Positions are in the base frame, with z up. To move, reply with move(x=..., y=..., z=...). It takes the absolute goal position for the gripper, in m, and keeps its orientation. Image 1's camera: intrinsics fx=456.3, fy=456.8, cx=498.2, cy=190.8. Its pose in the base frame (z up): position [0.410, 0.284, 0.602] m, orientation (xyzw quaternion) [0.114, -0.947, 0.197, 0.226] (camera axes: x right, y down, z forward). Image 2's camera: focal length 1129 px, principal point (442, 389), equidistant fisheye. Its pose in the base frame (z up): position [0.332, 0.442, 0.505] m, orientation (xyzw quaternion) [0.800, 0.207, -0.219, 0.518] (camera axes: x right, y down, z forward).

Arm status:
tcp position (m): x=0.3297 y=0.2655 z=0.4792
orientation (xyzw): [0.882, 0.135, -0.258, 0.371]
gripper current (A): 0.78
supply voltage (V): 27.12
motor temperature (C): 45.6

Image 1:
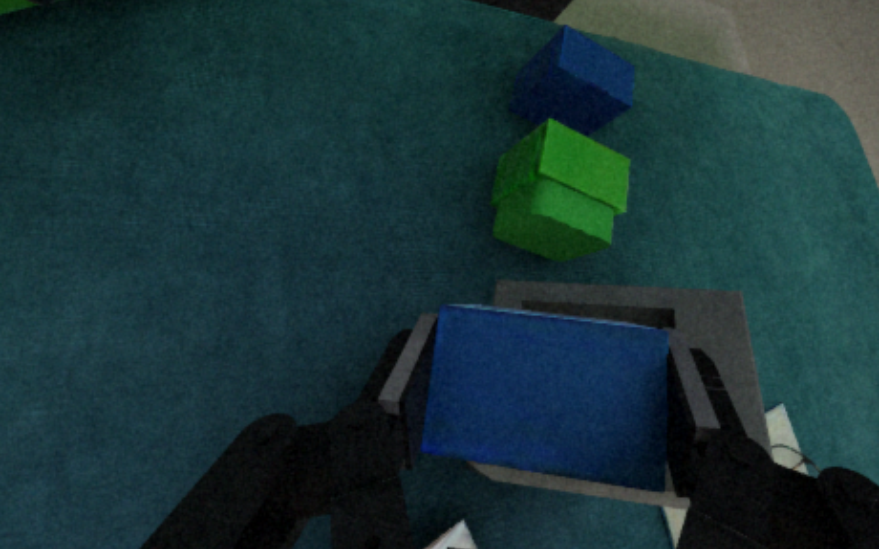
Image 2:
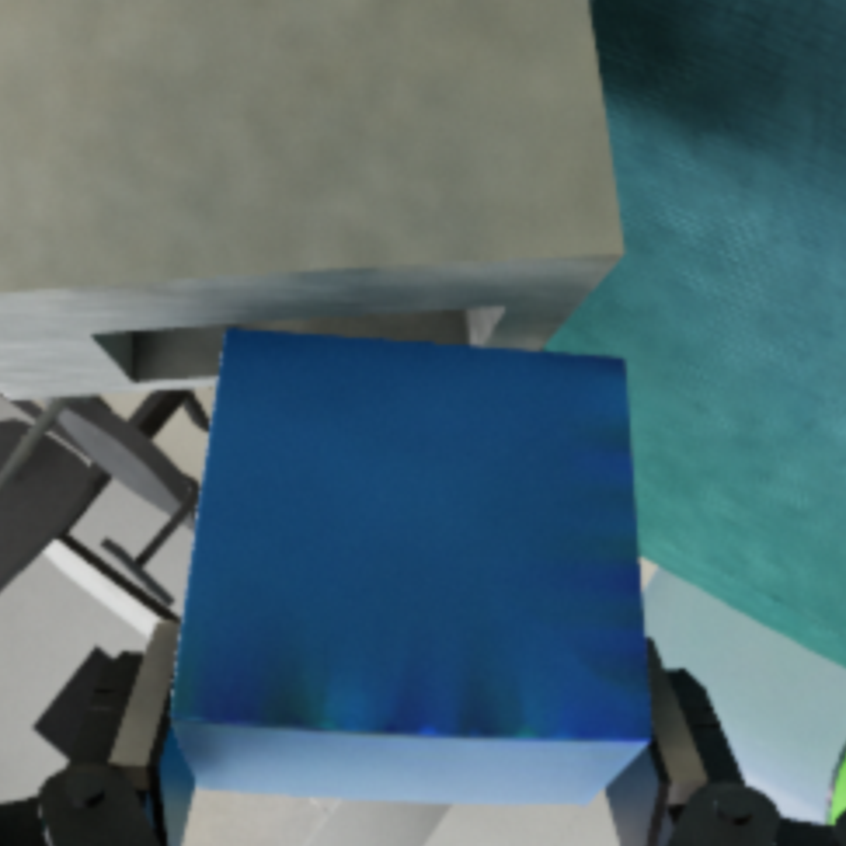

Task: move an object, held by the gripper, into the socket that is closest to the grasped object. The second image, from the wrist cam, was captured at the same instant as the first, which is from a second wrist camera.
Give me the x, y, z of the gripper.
x=0.3297 y=0.2655 z=0.4792

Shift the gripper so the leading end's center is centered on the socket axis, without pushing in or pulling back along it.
move(x=0.3141, y=0.2546, z=0.4898)
